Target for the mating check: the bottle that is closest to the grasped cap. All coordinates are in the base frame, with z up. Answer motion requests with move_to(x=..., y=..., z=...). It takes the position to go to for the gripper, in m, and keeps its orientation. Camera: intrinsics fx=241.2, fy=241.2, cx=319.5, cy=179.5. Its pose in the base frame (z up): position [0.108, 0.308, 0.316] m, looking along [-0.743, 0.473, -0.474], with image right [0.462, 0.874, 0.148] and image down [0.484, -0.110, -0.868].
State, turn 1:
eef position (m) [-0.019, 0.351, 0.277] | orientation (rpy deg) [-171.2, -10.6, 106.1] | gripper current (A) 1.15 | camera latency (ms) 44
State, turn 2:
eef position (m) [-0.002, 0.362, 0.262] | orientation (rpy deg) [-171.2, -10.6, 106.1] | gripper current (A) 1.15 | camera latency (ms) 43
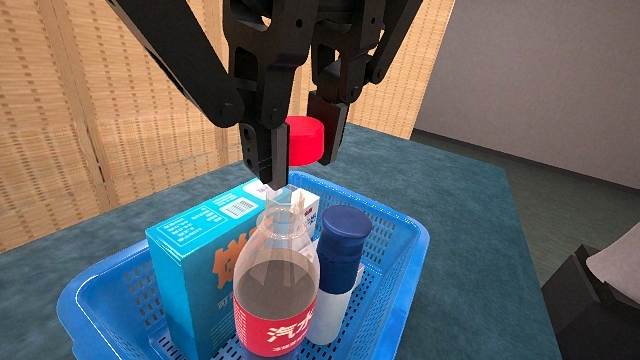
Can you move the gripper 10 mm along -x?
move_to(x=-0.012, y=0.362, z=0.262)

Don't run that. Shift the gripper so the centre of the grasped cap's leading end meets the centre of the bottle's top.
move_to(x=-0.005, y=0.359, z=0.235)

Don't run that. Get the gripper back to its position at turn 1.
move_to(x=-0.019, y=0.351, z=0.277)

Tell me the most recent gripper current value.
1.15 A
